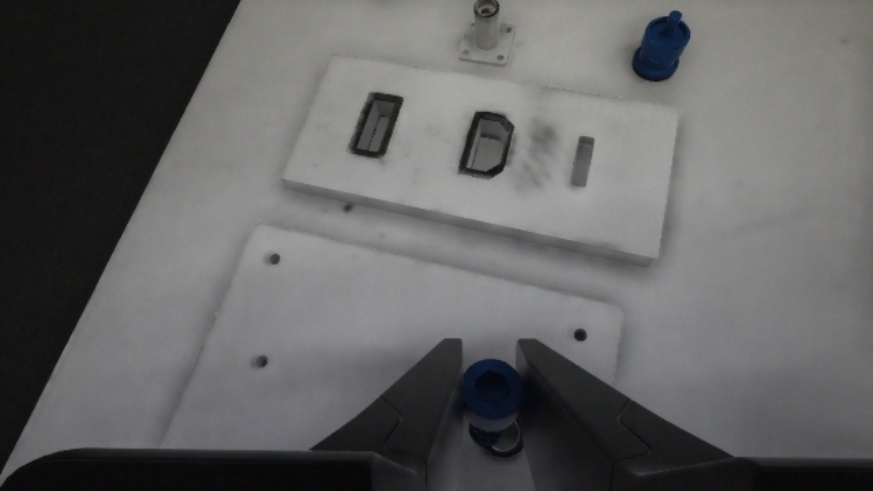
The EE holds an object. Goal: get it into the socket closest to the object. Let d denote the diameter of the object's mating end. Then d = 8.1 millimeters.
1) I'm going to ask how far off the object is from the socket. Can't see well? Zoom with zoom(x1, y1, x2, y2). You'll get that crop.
zoom(410, 351, 550, 491)
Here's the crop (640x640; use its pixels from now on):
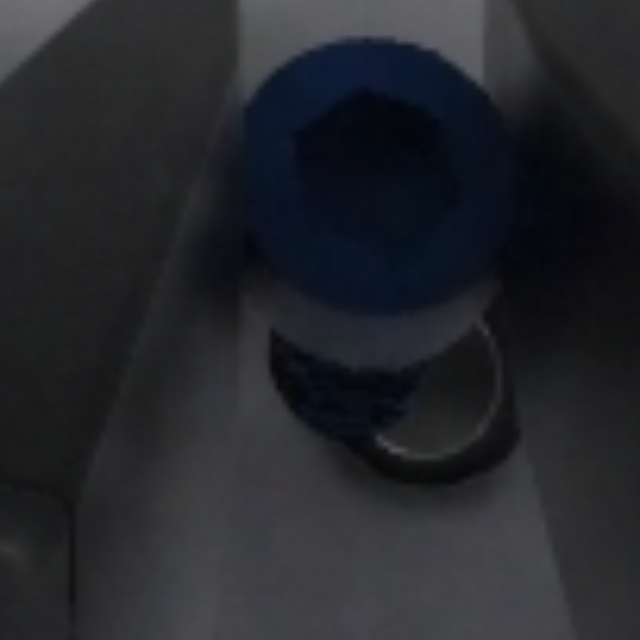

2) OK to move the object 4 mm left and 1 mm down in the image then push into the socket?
Not yet. That move goes the wrong way. Swing the object's back end 4° left and 17° down in the image, pivoting on its leading end. Move the object 4 mm right and 1 mm down in the image. Then slide it straight in.

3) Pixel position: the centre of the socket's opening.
[422, 373]

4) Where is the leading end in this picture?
[345, 362]

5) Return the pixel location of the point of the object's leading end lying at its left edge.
[267, 361]

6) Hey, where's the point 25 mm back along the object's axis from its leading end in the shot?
[370, 194]

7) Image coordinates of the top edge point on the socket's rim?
[418, 289]

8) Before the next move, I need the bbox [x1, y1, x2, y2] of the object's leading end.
[268, 286, 422, 442]

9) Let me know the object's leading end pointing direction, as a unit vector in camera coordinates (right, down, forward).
[0.03, 0.60, 0.80]

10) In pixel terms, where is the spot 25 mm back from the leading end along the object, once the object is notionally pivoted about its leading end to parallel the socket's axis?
[336, 364]

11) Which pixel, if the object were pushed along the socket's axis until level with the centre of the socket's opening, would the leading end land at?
[346, 362]

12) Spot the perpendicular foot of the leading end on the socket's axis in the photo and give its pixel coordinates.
[423, 374]

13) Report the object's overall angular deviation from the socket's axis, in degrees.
17°
